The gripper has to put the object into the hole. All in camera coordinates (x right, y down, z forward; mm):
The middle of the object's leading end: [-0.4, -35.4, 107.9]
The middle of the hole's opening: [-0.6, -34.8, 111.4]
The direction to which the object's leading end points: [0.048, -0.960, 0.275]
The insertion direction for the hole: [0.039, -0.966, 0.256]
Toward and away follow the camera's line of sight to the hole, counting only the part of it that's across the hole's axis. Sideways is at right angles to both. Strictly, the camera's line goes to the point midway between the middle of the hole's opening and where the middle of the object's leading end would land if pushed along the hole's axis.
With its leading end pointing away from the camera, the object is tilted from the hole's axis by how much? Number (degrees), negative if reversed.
1.1
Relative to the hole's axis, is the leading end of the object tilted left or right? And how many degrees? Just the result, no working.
right, 0.6 degrees
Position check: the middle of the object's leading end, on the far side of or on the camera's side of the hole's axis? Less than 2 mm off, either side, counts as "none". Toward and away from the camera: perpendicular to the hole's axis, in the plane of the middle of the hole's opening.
camera's side
